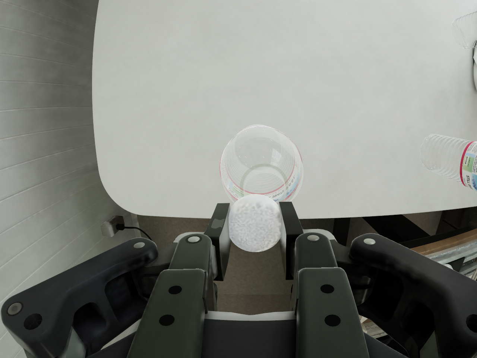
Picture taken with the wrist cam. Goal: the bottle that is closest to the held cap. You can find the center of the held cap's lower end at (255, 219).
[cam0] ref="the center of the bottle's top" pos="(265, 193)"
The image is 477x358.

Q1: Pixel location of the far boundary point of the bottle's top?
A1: (266, 213)
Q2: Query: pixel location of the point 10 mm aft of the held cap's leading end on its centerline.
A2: (255, 227)
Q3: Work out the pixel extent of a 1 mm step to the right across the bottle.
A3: 1.9
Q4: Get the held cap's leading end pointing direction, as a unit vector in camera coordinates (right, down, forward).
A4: [0.08, -0.24, 0.97]
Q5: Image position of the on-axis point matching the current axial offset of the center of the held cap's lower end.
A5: (265, 195)
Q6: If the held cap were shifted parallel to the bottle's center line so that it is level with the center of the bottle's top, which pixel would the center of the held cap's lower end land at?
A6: (255, 216)
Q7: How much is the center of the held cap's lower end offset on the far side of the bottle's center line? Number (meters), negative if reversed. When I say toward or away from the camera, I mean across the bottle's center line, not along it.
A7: 0.0126
